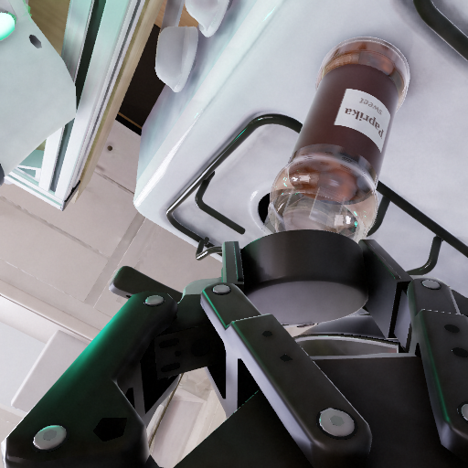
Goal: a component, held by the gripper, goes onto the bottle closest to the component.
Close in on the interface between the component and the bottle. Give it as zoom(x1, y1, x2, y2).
zoom(200, 150, 390, 340)
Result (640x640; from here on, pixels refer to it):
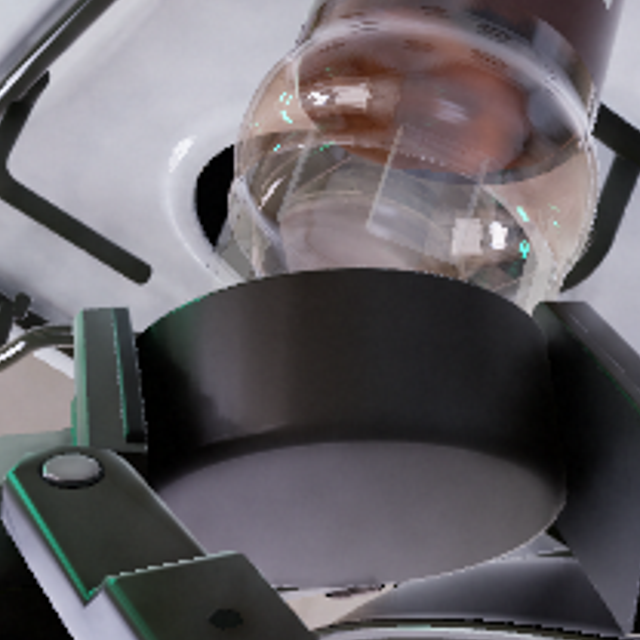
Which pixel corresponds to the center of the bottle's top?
[363, 322]
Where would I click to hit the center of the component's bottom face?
[330, 372]
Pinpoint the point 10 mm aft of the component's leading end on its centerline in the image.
[336, 449]
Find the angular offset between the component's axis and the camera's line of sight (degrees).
64°
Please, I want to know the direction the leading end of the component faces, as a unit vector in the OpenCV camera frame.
[0.00, -0.87, 0.50]
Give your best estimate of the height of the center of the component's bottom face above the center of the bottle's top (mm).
13.2 mm
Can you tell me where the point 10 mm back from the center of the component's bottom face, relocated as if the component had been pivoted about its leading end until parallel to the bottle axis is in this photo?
[306, 444]
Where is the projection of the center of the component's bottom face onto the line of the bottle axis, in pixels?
[335, 409]
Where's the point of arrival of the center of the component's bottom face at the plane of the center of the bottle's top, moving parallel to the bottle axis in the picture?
[360, 282]
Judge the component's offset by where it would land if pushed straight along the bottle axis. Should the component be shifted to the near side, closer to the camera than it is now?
No
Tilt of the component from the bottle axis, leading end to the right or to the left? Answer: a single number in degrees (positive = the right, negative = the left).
-20
